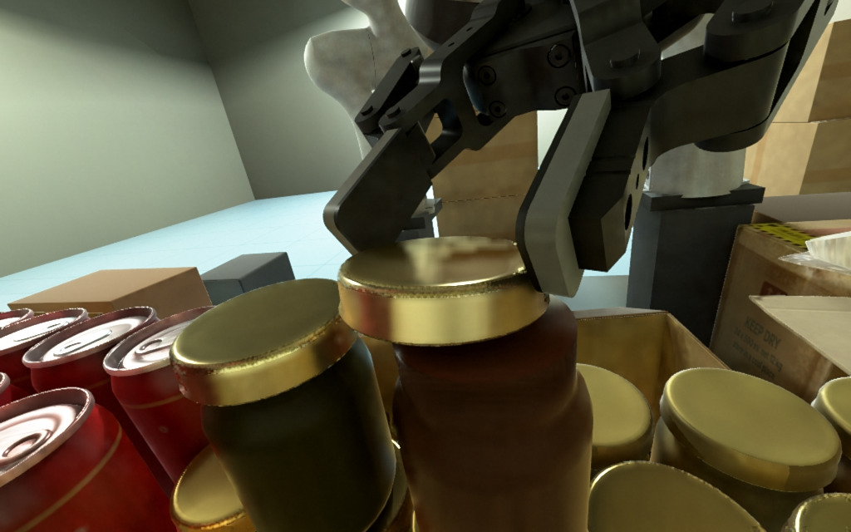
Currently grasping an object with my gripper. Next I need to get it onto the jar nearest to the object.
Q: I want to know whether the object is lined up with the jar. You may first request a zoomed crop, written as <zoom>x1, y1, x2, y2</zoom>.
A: <zoom>220, 102, 650, 532</zoom>
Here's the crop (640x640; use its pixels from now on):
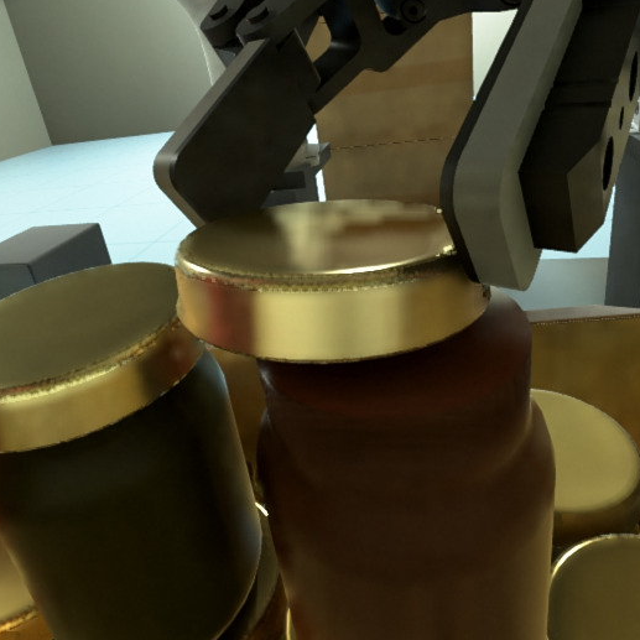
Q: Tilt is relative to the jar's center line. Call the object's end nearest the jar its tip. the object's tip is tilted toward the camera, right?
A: yes
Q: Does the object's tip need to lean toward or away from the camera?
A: It needs to lean away from the camera.
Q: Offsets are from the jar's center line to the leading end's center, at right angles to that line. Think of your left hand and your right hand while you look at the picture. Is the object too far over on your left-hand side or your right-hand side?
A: It's too far over on the left-hand side.
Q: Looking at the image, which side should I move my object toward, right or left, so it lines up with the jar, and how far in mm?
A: Right, 8.4 mm
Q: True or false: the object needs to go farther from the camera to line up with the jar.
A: False
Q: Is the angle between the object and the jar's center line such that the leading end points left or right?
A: left
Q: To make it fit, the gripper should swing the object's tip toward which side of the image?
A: Right
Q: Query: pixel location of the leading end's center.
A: [330, 288]
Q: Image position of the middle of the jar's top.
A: [385, 323]
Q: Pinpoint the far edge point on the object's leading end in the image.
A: [330, 246]
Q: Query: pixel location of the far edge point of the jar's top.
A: [373, 267]
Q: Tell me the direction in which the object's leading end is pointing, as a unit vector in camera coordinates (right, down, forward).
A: [0.07, 0.96, 0.27]
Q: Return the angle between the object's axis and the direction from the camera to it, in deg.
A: 69 deg
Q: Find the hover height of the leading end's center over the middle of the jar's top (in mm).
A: 4.6 mm
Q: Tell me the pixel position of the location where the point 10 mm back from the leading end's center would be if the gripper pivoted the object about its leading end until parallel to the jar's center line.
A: [322, 233]
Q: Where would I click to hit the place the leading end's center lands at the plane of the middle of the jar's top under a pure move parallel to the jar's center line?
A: [333, 311]
